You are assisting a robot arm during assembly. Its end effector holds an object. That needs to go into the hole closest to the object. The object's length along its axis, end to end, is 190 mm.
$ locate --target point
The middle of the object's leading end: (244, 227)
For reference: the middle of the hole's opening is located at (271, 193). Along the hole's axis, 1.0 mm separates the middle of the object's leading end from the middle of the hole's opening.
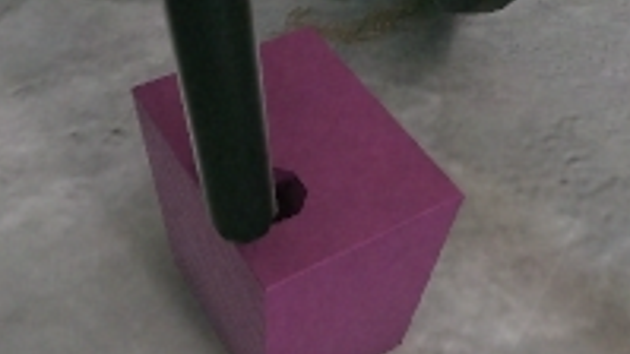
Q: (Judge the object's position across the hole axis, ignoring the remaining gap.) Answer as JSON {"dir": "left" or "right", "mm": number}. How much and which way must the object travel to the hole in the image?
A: {"dir": "right", "mm": 4}
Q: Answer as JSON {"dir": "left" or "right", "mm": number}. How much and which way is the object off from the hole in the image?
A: {"dir": "left", "mm": 4}
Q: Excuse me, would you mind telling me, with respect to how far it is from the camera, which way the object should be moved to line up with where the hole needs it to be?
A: Farther from the camera
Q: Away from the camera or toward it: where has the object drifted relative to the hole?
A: Toward it
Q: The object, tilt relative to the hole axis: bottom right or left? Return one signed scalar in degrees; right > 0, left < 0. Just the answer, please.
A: +5
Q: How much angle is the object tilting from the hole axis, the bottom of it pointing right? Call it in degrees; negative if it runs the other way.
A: +5
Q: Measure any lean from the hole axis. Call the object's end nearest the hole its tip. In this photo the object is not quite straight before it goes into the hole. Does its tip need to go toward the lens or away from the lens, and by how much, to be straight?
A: Away from the lens, 13°
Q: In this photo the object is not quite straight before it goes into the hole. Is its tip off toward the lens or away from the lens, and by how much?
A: Toward the lens, 13°
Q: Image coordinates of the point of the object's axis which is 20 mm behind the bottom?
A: (220, 80)
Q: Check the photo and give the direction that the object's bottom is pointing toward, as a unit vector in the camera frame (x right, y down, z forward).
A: [0.05, 0.68, 0.73]
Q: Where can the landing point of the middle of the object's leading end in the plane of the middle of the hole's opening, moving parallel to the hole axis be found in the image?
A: (245, 232)
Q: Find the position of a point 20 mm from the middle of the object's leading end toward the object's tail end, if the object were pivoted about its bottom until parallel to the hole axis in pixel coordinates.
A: (237, 107)
